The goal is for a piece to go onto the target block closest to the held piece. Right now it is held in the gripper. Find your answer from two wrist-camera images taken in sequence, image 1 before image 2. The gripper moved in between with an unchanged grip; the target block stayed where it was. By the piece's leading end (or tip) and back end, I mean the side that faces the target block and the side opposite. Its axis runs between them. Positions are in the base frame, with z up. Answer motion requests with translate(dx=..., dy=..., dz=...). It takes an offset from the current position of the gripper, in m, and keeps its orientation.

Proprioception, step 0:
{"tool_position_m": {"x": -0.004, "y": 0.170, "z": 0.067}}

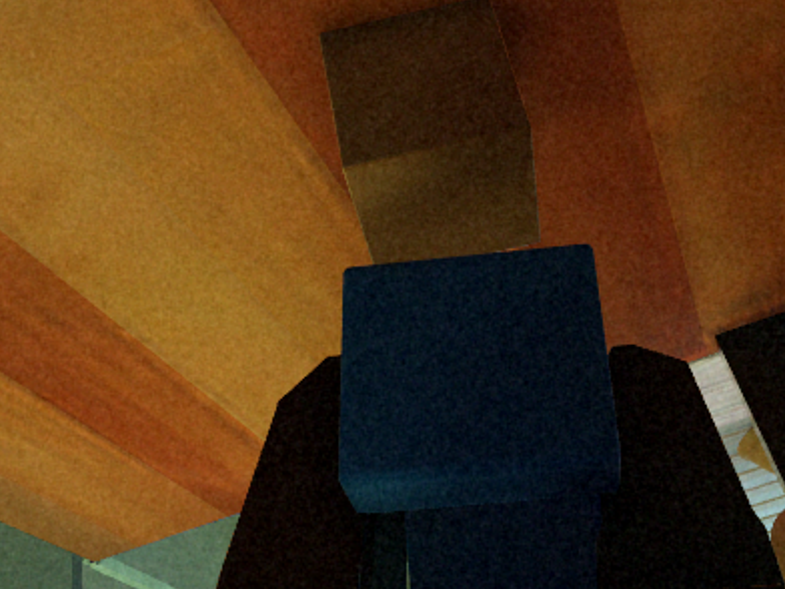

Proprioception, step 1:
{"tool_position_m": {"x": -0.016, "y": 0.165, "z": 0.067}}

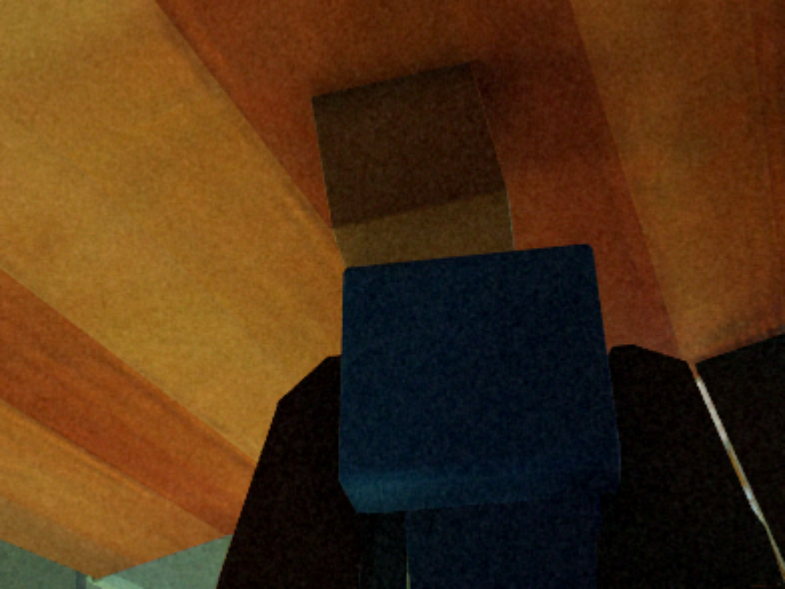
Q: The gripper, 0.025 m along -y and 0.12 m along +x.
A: translate(dx=0.120, dy=-0.025, dz=0.000)
